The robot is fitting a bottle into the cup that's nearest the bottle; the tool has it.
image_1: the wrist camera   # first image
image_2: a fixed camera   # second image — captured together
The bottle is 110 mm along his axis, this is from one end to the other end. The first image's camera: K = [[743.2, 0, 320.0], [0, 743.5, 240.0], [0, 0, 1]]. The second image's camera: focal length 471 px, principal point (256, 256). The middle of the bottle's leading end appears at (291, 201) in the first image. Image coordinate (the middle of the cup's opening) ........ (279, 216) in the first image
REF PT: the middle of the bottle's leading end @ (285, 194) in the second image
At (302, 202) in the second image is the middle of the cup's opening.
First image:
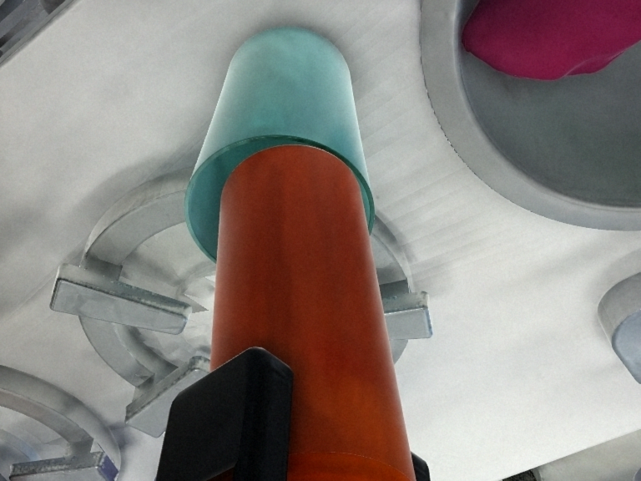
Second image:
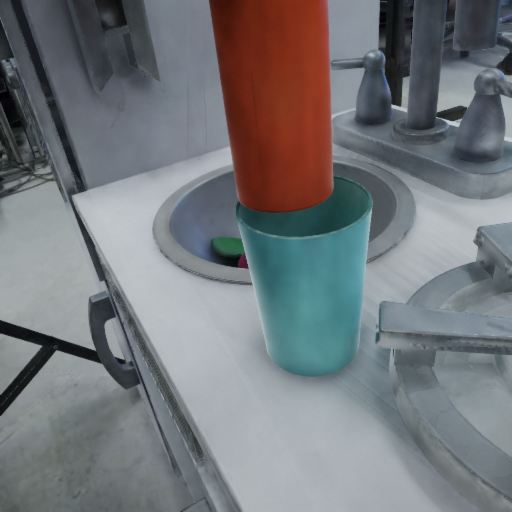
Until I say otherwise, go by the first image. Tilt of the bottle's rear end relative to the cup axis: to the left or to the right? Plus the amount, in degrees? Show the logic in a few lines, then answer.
Leading end at (291, 201)
50 mm back along its center line: (301, 360)
If it were straight, that would be at (282, 362)
The difference has a component of 18.8 px to the right
At about 5.28 px/mm, that's 18.8 / 5.28 = 3.6 mm
Its rear end leans asin(3.6 / 50) = 4° that way, so its leading end points to the left
Answer: Right, 4°
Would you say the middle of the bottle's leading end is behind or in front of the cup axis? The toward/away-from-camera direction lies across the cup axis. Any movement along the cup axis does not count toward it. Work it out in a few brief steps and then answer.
The first image: leading end at (291, 201), cup at (279, 216)
The second image: leading end at (285, 194), cup at (302, 202)
Let g be the gap along the axis, d the offset away from the first image's camera, and s the offset to the right in the first image
s ≈ 2.6 mm
In the first image it looks -3.9 mm out along the axis: 0.63 g + 0.78 d - 0.01 s = -3.9
In the second image it looks 3.2 mm out along the axis: 0.89 g - 0.08 d + 0.46 s = 3.2
Solving: g = 1.7 mm, d = -6.3 mm
Answer: In front
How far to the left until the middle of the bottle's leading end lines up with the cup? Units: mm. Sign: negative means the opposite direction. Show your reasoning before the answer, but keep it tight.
Leading end at (291, 201), cup at (279, 216)
Gap along the axis ≈ 1.7 mm
Pushed straight in, it lands at (291, 197)
Its miss has a component of 10.8 px to the right
Scale that way ≈ 4.08 px/mm
Offset = 10.8 / 4.08 = 2.6 mm
Answer: +2.6
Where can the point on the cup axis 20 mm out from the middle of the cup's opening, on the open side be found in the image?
(275, 271)
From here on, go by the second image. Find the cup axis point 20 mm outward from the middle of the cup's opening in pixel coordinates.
(298, 147)
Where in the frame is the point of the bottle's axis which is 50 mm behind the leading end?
(271, 39)
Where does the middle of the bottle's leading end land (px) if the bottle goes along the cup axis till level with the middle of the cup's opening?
(285, 198)
